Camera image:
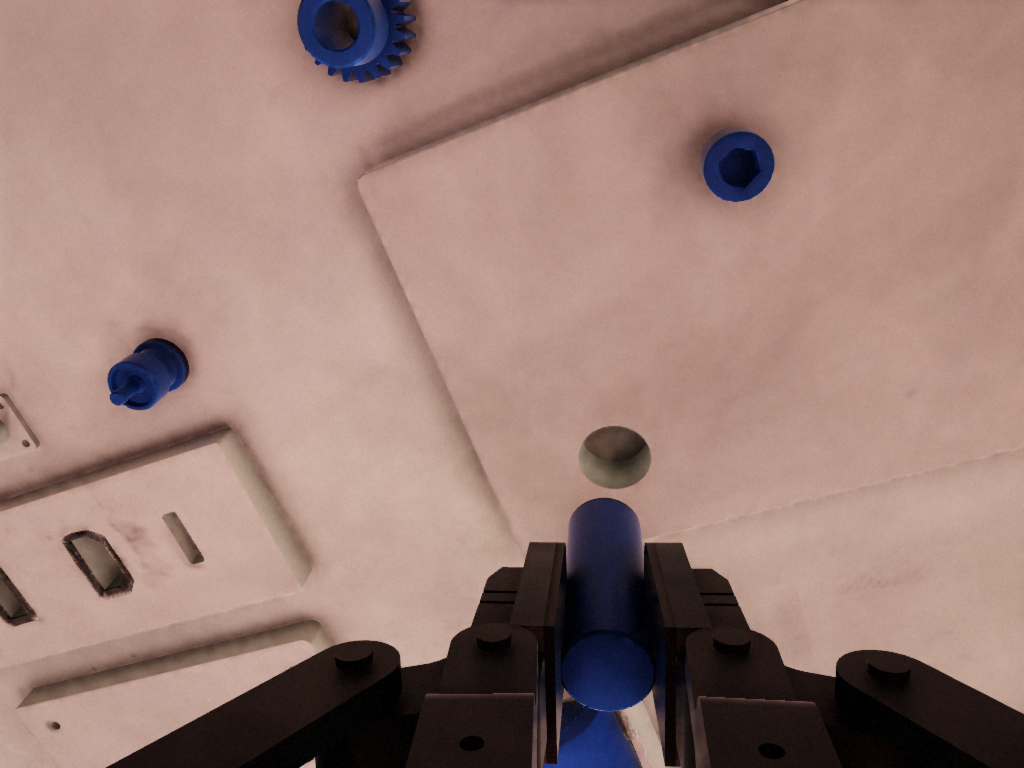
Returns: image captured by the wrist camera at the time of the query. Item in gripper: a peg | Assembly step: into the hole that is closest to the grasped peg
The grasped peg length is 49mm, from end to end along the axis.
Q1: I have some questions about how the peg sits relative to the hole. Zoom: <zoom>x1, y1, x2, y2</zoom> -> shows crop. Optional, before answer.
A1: <zoom>370, 308, 830, 768</zoom>
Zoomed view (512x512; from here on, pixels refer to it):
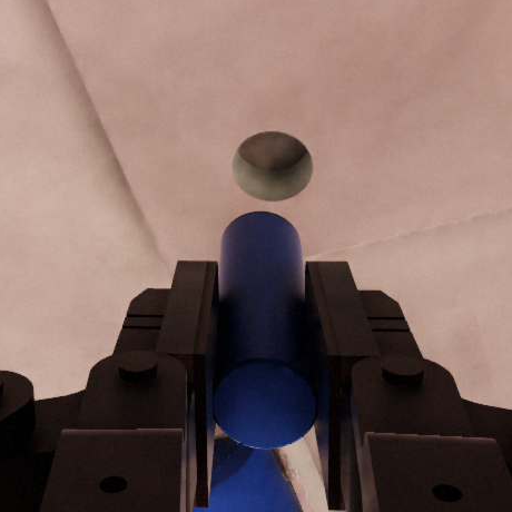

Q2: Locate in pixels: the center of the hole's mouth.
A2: (272, 167)

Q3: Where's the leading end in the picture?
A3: (260, 246)

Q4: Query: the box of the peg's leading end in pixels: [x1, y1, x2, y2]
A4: [220, 210, 301, 281]

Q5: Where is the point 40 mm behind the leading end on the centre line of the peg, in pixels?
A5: (263, 367)

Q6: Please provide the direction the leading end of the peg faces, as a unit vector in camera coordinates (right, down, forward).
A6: [0.10, -0.31, 0.95]

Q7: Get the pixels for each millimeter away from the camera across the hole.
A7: 4.1

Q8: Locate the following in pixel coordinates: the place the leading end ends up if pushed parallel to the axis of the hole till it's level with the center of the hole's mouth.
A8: (261, 198)

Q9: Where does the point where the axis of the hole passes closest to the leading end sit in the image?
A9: (272, 213)

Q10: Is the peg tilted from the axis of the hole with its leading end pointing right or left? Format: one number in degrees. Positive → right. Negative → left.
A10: -1

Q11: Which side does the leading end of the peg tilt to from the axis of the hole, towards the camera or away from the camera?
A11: Away

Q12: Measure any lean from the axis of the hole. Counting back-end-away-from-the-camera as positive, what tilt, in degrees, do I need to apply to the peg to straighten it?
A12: 7 degrees

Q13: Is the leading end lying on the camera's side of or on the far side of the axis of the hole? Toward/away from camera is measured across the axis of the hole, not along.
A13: Far side

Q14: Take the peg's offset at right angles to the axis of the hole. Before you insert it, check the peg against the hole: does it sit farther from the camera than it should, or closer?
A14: Farther
